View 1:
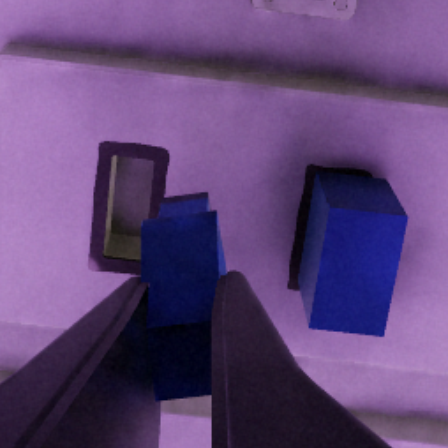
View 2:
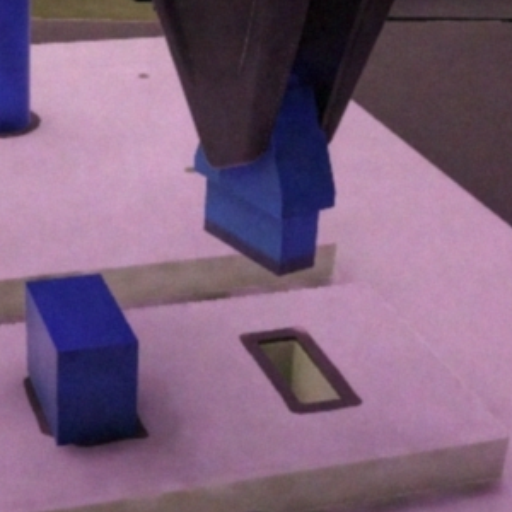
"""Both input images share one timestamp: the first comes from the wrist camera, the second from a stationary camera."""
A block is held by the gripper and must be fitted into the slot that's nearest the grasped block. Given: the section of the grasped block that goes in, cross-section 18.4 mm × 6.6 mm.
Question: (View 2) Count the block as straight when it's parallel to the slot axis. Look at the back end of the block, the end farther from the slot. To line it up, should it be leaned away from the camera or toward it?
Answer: Toward it
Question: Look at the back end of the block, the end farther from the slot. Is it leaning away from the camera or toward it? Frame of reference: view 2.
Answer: Away
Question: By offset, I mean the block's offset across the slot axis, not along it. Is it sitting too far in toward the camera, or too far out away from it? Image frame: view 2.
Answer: Too far in toward the camera
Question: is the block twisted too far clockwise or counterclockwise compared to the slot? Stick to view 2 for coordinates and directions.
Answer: counterclockwise
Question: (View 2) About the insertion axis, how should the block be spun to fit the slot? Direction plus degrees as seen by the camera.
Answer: CW 16°
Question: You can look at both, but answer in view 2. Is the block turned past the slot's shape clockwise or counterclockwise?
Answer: counterclockwise
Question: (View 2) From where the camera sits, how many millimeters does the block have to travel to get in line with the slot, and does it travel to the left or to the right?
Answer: 8 mm, to the right
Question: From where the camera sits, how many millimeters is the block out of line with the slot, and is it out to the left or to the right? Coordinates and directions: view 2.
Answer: 8 mm, to the left
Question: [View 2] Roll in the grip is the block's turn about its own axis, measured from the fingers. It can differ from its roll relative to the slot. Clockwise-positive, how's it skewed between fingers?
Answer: -4°
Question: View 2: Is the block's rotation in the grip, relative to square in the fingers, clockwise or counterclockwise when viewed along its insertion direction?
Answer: Counterclockwise
